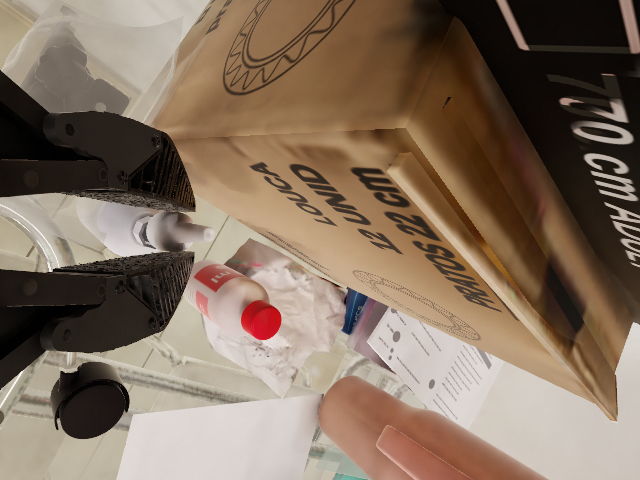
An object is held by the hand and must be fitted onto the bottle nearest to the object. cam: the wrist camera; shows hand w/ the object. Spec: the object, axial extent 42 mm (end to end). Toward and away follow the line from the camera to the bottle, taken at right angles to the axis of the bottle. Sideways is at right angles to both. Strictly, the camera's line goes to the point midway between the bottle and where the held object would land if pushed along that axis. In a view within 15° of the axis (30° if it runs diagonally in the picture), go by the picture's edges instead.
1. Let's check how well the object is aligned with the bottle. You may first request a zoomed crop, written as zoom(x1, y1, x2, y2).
zoom(140, 190, 250, 300)
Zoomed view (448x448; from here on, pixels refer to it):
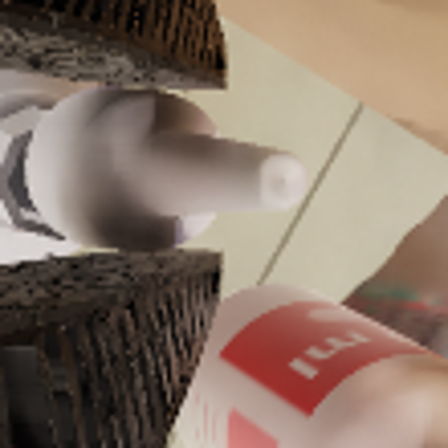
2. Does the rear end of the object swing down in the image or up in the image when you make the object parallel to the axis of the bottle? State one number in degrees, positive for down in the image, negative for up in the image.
10
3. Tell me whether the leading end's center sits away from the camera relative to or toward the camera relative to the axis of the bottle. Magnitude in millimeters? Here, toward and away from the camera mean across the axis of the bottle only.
3 mm away
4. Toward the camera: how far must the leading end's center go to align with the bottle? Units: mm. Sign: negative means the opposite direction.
3
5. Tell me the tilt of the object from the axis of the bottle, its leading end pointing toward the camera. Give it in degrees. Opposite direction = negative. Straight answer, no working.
3
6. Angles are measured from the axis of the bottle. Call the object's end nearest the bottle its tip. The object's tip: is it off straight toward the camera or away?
Toward, by 3°.
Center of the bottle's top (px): [59, 180]
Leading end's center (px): [103, 167]
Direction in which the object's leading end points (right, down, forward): [-0.72, -0.05, 0.70]
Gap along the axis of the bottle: 2 mm
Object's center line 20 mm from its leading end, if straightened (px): [160, 196]
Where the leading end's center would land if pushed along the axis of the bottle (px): [99, 165]
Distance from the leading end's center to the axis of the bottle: 5 mm
